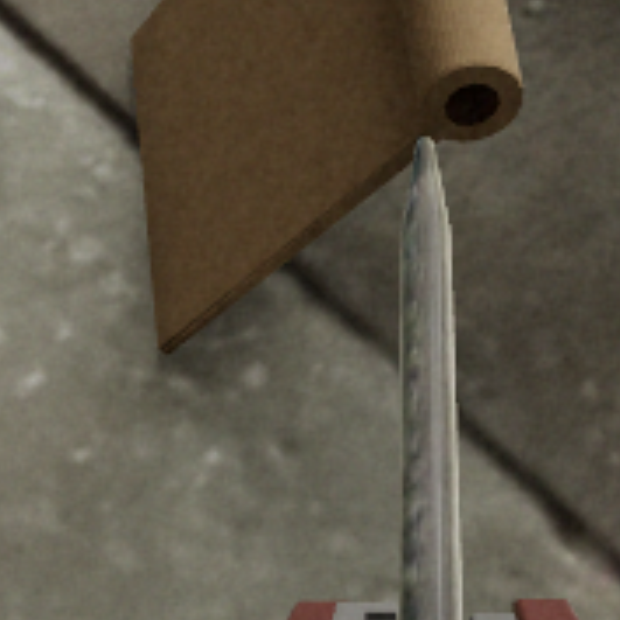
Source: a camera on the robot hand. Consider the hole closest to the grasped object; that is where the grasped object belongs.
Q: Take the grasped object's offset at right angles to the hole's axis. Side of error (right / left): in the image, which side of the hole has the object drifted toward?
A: Left

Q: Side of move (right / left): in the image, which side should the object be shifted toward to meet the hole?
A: Right

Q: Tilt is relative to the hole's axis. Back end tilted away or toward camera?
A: toward

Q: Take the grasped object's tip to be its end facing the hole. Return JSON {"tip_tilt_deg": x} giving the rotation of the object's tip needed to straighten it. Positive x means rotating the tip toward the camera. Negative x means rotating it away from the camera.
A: {"tip_tilt_deg": 15}

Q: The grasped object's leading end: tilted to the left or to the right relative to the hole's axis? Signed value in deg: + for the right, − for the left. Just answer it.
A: 5

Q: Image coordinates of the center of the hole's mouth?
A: (472, 105)

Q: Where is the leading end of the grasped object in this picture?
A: (424, 144)

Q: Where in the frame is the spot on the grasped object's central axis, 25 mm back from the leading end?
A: (427, 307)

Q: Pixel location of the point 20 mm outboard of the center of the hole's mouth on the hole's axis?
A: (500, 259)

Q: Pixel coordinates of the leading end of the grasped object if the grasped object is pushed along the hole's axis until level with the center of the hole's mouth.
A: (419, 112)
